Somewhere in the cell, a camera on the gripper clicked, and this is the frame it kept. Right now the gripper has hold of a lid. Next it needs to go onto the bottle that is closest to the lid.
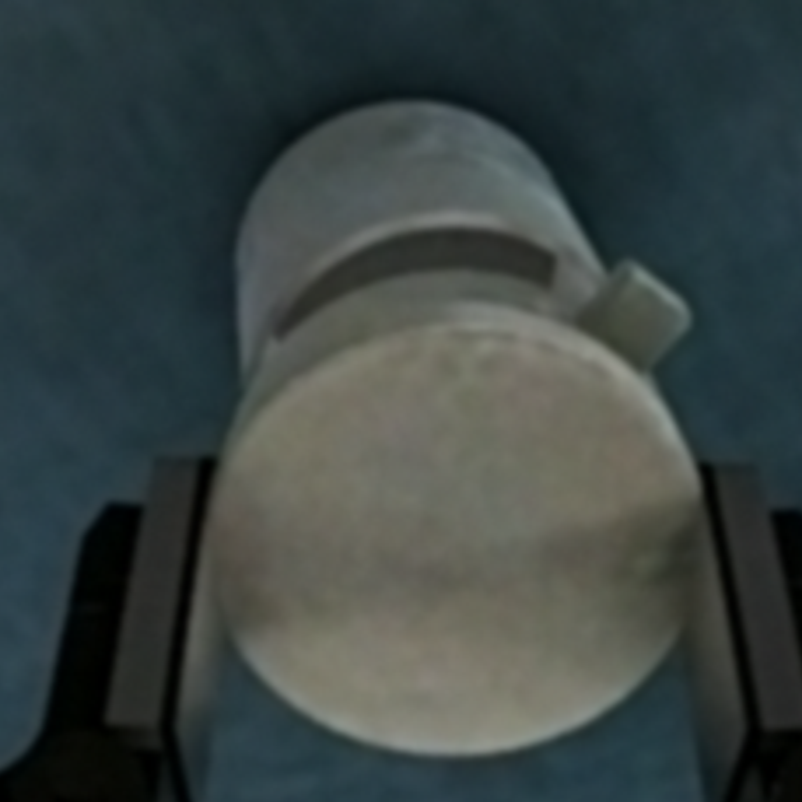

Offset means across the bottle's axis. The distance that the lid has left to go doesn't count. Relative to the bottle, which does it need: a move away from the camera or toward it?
toward
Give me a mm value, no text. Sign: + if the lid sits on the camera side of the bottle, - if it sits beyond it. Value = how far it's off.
-7.3
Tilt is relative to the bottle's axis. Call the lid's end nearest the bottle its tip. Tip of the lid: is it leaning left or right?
Right.
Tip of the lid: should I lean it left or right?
Left.
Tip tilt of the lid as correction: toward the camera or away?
As correction, the tip should be tilted 5° toward the camera.
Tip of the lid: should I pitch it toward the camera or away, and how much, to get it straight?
Toward, 5°
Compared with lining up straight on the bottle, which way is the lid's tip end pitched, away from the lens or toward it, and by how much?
Away from the lens, 5°
